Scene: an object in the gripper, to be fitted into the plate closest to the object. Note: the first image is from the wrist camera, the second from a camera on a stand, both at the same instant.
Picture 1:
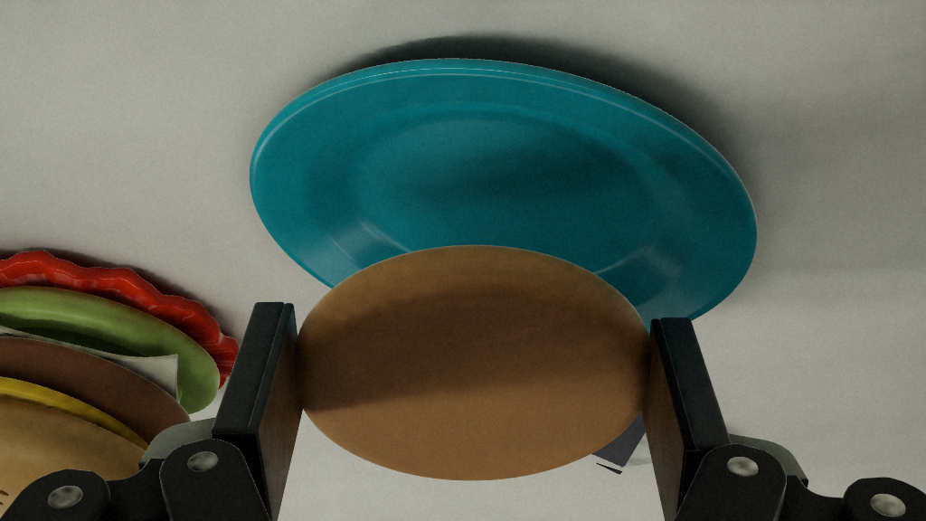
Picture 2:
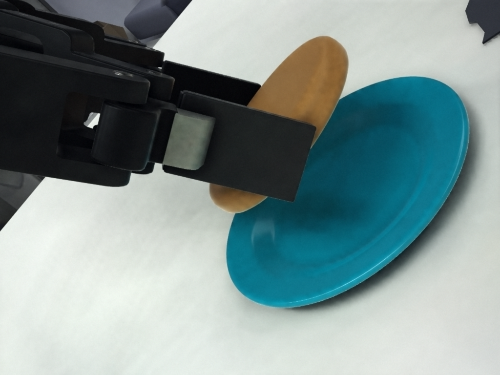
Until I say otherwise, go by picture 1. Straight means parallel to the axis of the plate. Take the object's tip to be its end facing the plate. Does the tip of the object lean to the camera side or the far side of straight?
It leans to the far side, by 11.5°.
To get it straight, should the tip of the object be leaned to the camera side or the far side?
Lean it 11.5° to the camera side.
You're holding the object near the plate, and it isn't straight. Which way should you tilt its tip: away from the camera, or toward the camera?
toward
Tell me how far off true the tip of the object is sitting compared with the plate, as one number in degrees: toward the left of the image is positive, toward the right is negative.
8.1°
